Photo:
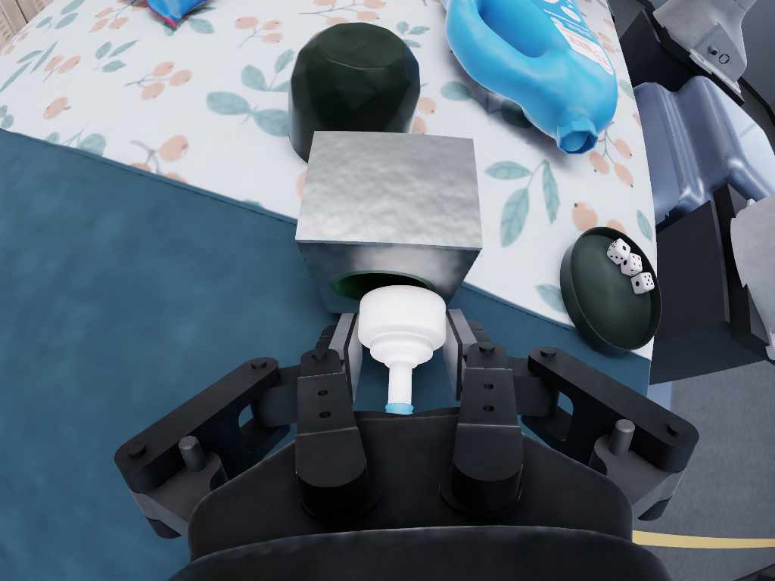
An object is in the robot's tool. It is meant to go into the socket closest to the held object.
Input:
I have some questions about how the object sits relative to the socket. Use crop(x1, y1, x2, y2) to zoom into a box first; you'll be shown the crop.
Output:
crop(300, 200, 520, 420)
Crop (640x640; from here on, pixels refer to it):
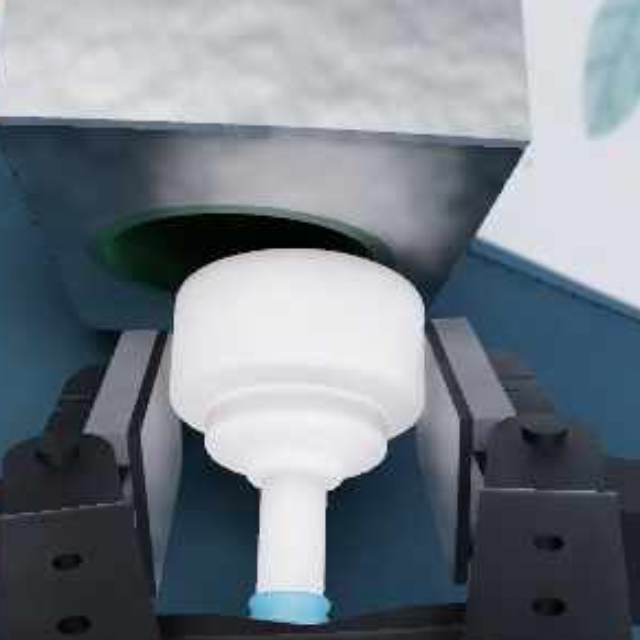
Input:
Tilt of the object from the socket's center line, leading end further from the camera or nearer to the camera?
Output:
further
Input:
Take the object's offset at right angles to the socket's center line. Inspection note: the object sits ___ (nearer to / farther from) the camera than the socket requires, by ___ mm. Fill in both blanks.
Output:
Farther from, 6.0 mm
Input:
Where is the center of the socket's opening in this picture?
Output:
(240, 262)
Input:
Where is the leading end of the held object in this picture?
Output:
(299, 309)
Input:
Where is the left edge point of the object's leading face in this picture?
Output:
(175, 304)
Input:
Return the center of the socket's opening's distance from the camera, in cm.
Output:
15.2 cm
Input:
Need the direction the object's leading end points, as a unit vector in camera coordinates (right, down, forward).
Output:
[0.04, -0.87, 0.50]
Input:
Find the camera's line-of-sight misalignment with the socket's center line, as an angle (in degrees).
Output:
71 deg
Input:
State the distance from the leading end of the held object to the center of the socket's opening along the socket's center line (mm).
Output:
4.7 mm
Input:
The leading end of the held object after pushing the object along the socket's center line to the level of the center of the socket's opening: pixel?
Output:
(300, 278)
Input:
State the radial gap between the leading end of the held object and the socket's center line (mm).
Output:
10.4 mm
